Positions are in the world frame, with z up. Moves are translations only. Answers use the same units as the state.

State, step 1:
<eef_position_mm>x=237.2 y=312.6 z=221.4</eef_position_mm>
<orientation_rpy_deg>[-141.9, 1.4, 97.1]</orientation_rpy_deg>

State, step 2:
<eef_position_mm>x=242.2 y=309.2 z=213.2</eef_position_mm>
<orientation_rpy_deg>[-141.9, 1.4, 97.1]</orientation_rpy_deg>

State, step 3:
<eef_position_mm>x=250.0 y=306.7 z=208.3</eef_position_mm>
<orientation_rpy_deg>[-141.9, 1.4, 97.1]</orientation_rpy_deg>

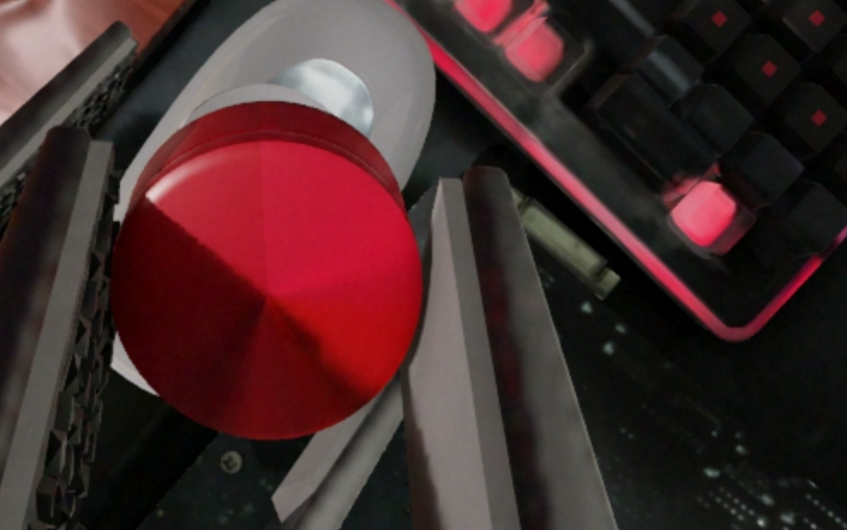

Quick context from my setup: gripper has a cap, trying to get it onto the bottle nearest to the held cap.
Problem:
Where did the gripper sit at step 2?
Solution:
x=242.2 y=309.2 z=213.2

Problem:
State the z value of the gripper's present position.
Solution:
208.3 mm
